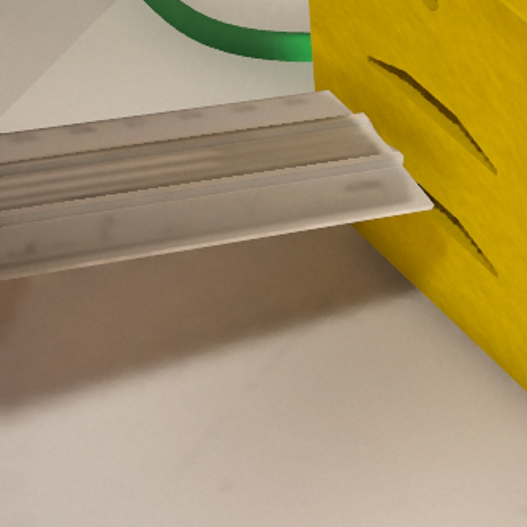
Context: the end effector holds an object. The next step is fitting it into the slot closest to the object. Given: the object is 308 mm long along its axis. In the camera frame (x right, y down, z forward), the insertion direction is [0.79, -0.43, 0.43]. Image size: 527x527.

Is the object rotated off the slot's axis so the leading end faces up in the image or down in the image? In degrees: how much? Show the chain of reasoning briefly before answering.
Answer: Leading end at (381, 142)
50 mm back along its center line: (100, 183)
If it were straight, that would be at (109, 283)
The difference has a component of 92.0 px up in the image
At about 6.78 px/mm, that's 92.0 / 6.78 = 13.6 mm
Its back end leans asin(13.6 / 50) = 16° that way, so its leading end points down in the image
Answer: down, 16 degrees

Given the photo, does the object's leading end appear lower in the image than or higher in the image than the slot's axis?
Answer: lower

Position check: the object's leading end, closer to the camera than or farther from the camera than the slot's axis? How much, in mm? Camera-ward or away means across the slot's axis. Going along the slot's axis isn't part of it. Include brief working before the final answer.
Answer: Leading end at (381, 142), slot at (430, 105)
Gap along the axis ≈ 7.5 mm
Pushed straight in, it lands at (419, 122)
Its miss has a component of 17.9 px farther from the camera
Scale that way ≈ 2.73 px/mm
Offset = 17.9 / 2.73 = 6.6 mm
Answer: farther, 6.6 mm

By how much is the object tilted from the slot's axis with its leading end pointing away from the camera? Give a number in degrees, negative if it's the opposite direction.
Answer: 11

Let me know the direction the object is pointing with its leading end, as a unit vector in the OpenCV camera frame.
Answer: [0.79, -0.14, 0.59]

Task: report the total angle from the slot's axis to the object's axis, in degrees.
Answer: 19 degrees
